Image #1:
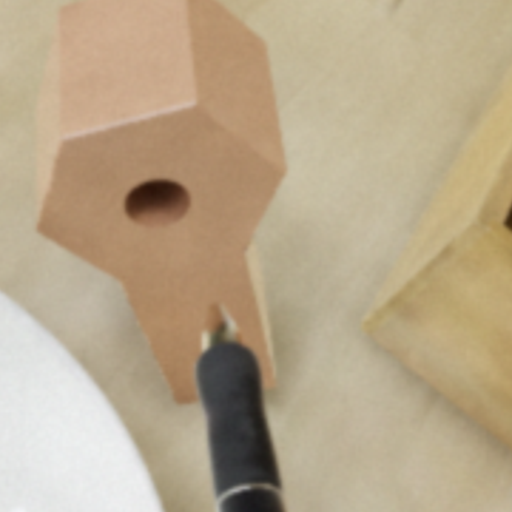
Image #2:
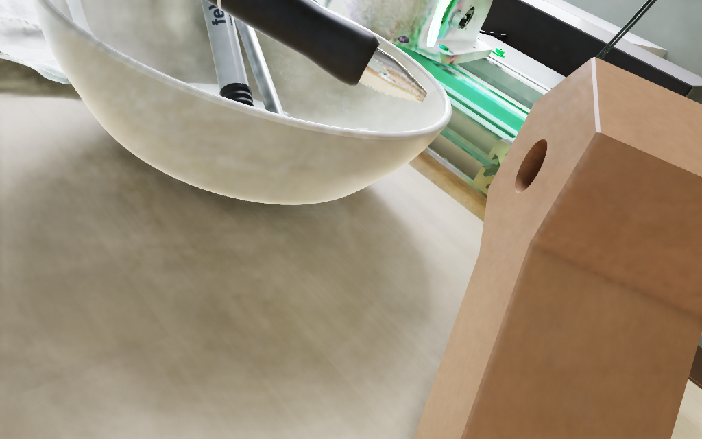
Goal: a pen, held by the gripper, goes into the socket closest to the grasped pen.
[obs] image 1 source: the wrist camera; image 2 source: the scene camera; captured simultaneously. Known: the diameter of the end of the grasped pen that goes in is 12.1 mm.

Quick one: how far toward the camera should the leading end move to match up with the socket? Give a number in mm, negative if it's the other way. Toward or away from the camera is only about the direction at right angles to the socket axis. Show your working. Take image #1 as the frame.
Image #1: leading end at (215, 307), socket at (157, 204)
Image #2: leading end at (424, 97), socket at (530, 166)
Let g be the gap along the axis, d the offset away from image #1's camera, and s the offset to the right in image #1
s ≈ 9.7 mm
In image #1 it looks 20.4 mm out along the axis: 0.72 g + 0.69 d - 0.02 s = 20.4
In image #2 it looks 26.3 mm out along the axis: 0.95 g - 0.07 d - 0.31 s = 26.3
Solving: g = 30.7 mm, d = -2.2 mm
=> -2.2
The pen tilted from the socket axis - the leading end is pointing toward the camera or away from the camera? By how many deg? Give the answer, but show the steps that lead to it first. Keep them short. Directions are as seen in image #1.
If it were straight, the pen would be seen about 52° from end-on
It's seen about 45° from end-on
Its back end leans 52 - 45 = 7° toward the camera, so its leading end points away from the camera
=> 7° away
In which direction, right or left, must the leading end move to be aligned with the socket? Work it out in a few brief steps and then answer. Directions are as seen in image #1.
Leading end at (215, 307), socket at (157, 204)
Gap along the axis ≈ 30.6 mm
Pushed straight in, it lands at (203, 191)
Its miss has a component of 47.0 px right
Scale that way ≈ 4.84 px/mm
Offset = 47.0 / 4.84 = 9.7 mm
=> left
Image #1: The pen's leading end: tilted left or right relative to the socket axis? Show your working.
Leading end at (215, 307)
30 mm back along its center line: (237, 428)
If it were straight, that would be at (230, 439)
The difference has a component of 7.4 px right
At about 5.75 px/mm, that's 7.4 / 5.75 = 1.3 mm
Its back end leans asin(1.3 / 30) = 2° that way, so its leading end points left
=> left
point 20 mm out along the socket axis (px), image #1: (163, 277)
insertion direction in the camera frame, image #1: [-0.01, -0.86, 0.51]
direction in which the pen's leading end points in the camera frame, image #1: [-0.03, -0.79, 0.61]
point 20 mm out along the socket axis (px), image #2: (454, 133)
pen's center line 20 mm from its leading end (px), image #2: (343, 50)
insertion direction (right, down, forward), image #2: [0.92, 0.39, 0.05]
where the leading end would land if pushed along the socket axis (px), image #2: (551, 153)
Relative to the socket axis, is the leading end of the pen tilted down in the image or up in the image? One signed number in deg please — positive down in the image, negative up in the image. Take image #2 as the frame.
7
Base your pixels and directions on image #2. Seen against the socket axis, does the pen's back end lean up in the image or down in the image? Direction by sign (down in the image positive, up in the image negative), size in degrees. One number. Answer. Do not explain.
-7
